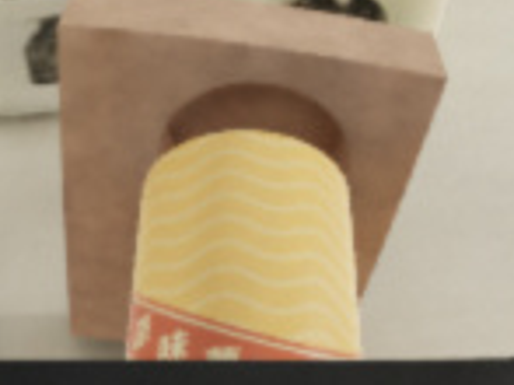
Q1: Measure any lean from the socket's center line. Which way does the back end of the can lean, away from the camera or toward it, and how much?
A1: Away from the camera, 9 degrees.

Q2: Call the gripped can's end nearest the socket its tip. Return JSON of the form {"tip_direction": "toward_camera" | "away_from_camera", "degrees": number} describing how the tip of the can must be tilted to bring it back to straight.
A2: {"tip_direction": "away_from_camera", "degrees": 9}

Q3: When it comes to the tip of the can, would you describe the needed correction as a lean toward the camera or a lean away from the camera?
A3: Away

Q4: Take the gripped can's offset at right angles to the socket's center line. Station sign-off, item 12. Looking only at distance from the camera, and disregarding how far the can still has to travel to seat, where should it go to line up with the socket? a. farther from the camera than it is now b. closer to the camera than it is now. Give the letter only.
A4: a

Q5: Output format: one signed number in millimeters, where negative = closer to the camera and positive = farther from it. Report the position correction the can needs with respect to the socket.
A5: 3.4

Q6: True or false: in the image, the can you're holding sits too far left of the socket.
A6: True

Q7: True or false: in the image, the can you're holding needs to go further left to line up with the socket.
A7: False
